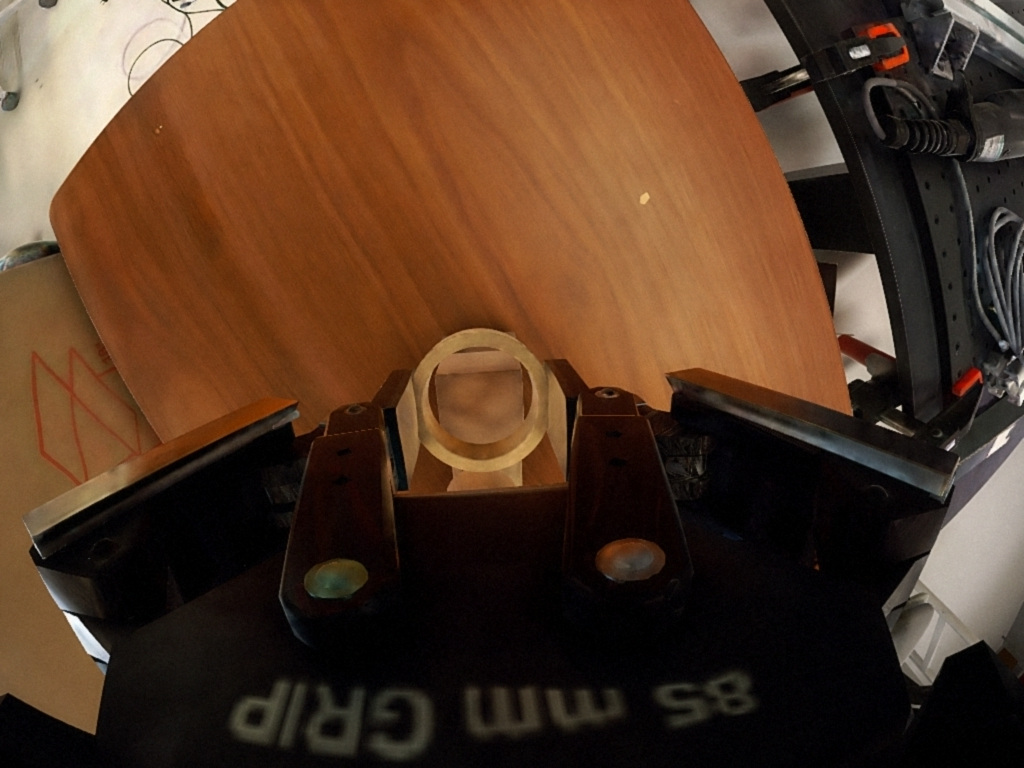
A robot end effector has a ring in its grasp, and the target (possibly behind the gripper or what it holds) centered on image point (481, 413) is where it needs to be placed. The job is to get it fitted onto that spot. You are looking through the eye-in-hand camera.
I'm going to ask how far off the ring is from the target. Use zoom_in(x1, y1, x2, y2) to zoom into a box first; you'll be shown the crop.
zoom_in(380, 280, 590, 490)
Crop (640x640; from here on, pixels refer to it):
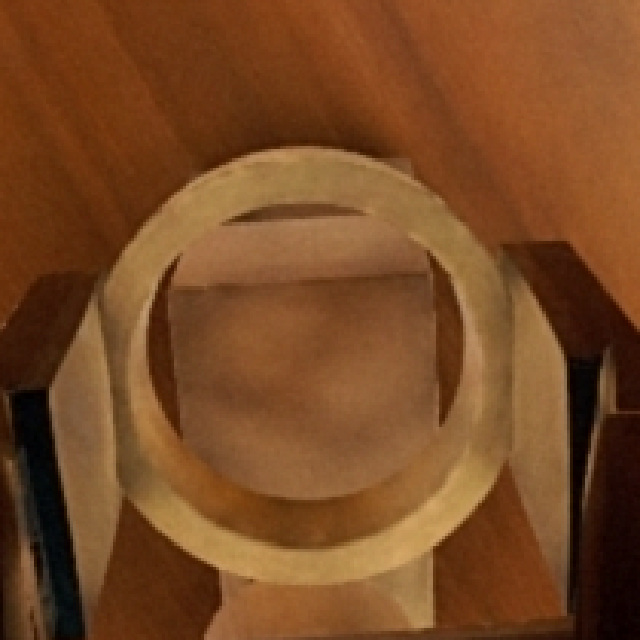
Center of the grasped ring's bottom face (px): (305, 345)
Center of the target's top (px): (308, 407)
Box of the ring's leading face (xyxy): [108, 148, 501, 532]
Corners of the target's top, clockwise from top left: (162, 289), (433, 270), (445, 517), (192, 534)
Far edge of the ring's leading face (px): (301, 533)
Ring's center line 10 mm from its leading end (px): (305, 367)
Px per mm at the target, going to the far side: 8.7
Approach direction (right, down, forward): [-0.06, -0.30, 0.95]
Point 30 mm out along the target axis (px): (305, 531)
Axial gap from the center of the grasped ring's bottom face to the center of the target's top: 5.3 mm
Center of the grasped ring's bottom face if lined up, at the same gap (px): (307, 425)
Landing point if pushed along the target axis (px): (306, 329)
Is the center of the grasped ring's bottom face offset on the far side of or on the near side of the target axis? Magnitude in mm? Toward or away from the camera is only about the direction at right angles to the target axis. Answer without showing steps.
Near side, 8.8 mm
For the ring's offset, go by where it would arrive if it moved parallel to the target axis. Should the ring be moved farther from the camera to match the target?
Yes
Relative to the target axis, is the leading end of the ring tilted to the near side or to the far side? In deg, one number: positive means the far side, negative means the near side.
7
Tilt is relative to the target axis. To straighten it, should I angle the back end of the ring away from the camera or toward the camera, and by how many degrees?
Away from the camera, 7 degrees
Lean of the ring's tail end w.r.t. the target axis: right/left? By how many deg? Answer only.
0°
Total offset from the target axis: 8.8 mm
